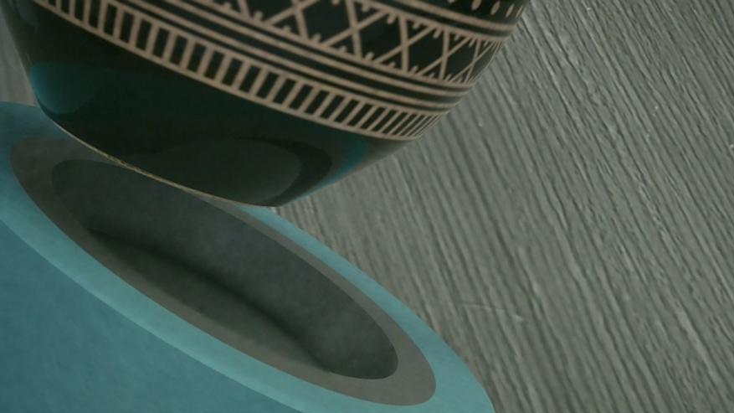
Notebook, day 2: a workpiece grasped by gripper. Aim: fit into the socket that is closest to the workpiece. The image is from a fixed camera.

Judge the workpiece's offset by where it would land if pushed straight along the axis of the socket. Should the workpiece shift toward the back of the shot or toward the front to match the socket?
Toward the back
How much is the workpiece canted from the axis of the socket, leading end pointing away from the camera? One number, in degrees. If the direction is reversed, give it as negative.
-1.5
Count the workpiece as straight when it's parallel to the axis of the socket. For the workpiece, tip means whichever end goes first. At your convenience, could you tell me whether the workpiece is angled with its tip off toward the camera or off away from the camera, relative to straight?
Toward
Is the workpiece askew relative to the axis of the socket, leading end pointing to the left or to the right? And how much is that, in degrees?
8.1° right
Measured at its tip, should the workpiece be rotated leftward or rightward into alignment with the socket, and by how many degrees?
Leftward, 8.1°
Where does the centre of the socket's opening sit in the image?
(227, 266)
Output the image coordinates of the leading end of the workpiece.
(164, 155)
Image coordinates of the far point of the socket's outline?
(247, 223)
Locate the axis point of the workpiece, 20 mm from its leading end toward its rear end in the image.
(199, 66)
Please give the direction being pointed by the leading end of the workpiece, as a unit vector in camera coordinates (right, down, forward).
[-0.39, 0.90, 0.19]
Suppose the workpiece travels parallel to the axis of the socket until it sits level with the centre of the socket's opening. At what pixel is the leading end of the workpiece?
(129, 216)
